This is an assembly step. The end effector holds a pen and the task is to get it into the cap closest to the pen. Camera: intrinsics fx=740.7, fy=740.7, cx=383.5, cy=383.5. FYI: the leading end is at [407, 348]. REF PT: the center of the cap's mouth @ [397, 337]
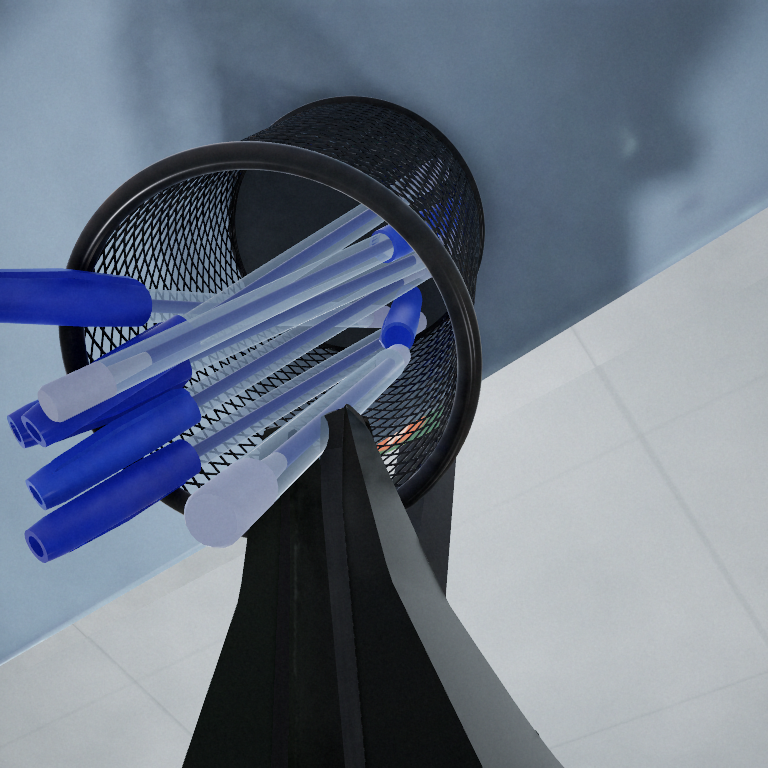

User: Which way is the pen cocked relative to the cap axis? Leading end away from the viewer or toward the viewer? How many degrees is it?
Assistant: Away, 11°
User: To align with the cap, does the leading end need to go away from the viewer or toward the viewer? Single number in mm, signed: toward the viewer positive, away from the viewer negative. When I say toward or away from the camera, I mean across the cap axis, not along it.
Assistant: 1
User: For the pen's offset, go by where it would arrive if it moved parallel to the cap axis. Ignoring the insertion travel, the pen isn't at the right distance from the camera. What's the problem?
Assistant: It's too far from the camera.
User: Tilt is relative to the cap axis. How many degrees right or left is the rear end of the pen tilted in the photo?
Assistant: 8° left.
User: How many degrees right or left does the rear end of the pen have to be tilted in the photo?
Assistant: 8° right.
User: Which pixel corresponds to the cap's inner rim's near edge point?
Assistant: [400, 325]
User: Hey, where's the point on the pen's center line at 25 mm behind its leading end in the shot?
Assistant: [389, 363]
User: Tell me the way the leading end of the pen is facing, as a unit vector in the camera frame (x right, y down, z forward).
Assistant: [0.21, -0.20, 0.96]
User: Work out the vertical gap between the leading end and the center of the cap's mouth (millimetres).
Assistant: 3 mm
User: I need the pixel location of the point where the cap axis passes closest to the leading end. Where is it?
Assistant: [396, 342]
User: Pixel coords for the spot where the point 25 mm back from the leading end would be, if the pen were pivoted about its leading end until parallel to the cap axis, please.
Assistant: [397, 386]
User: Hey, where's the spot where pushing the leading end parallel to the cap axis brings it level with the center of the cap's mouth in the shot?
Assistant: [408, 343]
